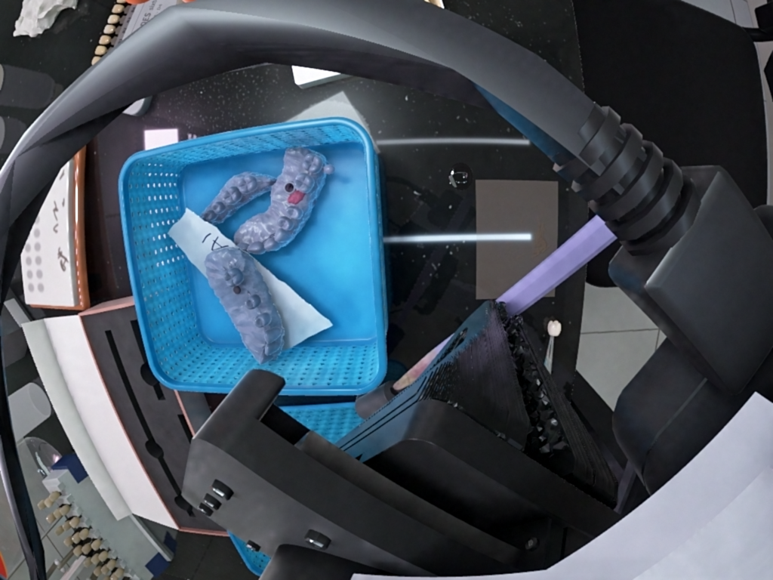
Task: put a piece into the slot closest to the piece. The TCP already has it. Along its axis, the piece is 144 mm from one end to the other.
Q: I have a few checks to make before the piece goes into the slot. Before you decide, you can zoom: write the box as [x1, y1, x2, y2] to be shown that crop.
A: [370, 320, 470, 420]
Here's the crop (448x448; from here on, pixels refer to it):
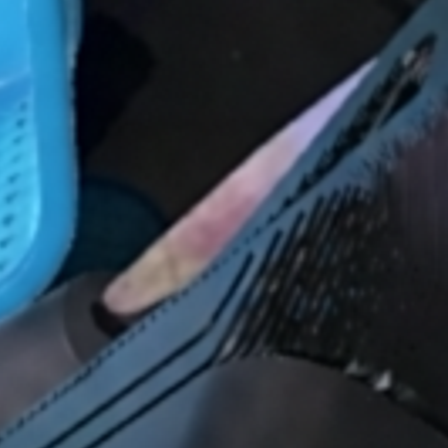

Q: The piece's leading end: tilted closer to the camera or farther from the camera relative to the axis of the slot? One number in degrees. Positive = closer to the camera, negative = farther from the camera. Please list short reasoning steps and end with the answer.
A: If it were straight, the piece would be seen about 40° from end-on
It's seen about 33° from end-on
Its back end leans 40 - 33 = 7° closer to the camera, so its leading end points farther from the camera
=> -7

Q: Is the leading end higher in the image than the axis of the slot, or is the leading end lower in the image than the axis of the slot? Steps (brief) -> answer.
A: Leading end at (111, 307), slot at (113, 327)
Gap along the axis ≈ 0.5 mm
Pushed straight in, it lands at (109, 308)
Its miss has a component of 18.9 px up in the image
Scale that way ≈ 8.53 px/mm
Offset = 18.9 / 8.53 = 2.2 mm
=> Higher

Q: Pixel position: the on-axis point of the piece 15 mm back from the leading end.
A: (173, 264)

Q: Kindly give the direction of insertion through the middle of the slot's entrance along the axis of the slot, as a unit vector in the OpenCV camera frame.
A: [-0.55, 0.49, 0.67]

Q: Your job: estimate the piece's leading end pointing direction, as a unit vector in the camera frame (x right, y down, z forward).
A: [-0.44, 0.51, 0.74]

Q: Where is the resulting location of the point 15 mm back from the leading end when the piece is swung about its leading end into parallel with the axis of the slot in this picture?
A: (188, 265)
